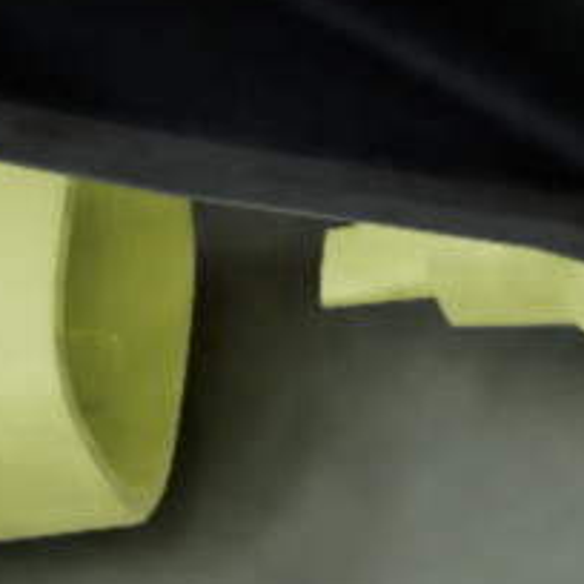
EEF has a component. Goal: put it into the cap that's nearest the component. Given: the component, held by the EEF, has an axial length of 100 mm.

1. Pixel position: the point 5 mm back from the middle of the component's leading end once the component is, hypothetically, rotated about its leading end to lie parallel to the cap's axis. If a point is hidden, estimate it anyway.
[425, 255]

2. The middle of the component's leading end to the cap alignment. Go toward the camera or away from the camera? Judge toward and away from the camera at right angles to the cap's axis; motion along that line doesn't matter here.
Toward

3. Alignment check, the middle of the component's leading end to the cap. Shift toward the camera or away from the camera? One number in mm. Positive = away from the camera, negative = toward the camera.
-1.6

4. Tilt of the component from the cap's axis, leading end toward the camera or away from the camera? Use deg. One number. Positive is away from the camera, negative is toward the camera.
1

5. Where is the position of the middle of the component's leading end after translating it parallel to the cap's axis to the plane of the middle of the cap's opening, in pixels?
[141, 293]

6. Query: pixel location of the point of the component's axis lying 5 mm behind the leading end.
[425, 254]

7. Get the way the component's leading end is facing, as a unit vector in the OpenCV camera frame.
[-0.99, 0.13, 0.10]

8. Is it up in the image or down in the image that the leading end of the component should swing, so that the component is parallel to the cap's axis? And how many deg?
0 degrees

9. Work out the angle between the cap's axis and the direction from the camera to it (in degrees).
70 degrees

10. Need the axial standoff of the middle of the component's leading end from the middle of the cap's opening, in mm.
9.4 mm

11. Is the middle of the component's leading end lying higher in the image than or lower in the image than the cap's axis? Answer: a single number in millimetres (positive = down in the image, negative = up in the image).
0.6

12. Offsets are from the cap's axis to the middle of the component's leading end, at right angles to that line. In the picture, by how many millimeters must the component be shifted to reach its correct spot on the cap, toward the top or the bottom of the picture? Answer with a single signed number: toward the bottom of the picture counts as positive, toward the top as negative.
-0.6 mm

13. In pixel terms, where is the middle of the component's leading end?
[326, 268]

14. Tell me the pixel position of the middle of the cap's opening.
[128, 281]
